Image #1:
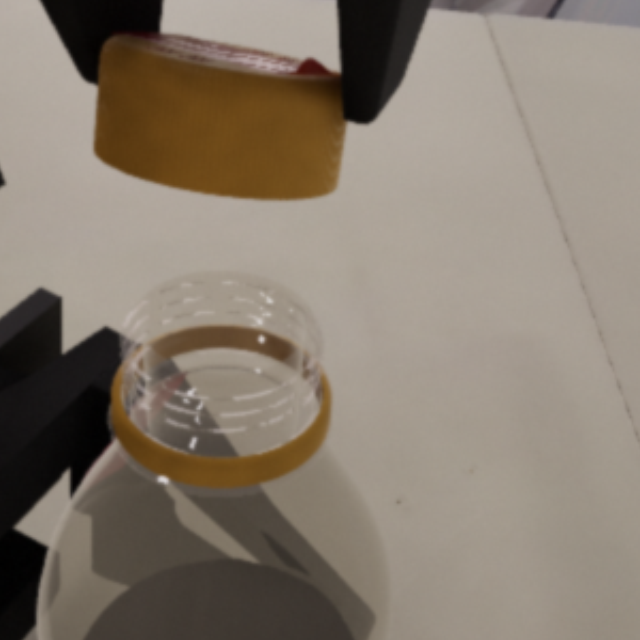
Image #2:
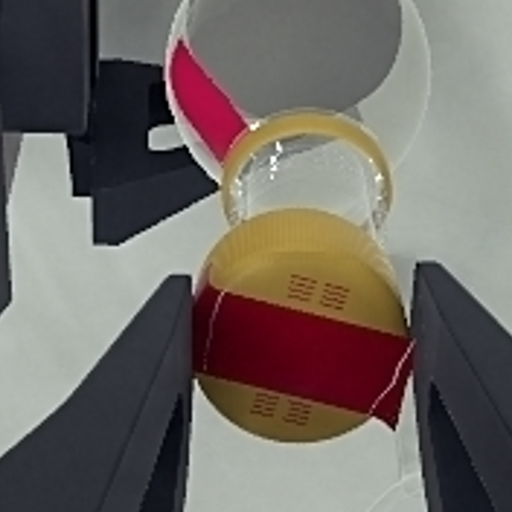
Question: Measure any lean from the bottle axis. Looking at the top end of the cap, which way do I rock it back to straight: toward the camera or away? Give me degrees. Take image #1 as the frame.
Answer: Toward the camera, 14°
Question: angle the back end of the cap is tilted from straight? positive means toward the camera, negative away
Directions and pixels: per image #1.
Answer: -14°
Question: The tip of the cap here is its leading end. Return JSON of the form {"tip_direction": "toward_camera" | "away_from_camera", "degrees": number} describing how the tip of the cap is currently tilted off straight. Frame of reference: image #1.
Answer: {"tip_direction": "toward_camera", "degrees": 14}
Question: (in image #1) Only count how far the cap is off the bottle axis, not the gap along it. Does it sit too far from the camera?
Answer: Yes.
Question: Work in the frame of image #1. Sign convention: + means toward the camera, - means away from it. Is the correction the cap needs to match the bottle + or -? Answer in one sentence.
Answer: The correction is +.
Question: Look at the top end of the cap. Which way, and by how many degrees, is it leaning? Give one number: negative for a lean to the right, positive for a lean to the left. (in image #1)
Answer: -6°
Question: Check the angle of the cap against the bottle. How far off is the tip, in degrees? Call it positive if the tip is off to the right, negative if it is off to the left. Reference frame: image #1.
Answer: -6°
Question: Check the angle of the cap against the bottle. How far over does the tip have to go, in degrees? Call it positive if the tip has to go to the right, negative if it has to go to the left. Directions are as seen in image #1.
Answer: +6°
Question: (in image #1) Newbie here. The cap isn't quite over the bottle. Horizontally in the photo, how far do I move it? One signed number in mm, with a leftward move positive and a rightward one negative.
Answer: -0.7 mm
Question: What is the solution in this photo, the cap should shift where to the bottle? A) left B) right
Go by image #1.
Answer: B
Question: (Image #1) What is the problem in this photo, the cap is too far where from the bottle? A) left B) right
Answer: A
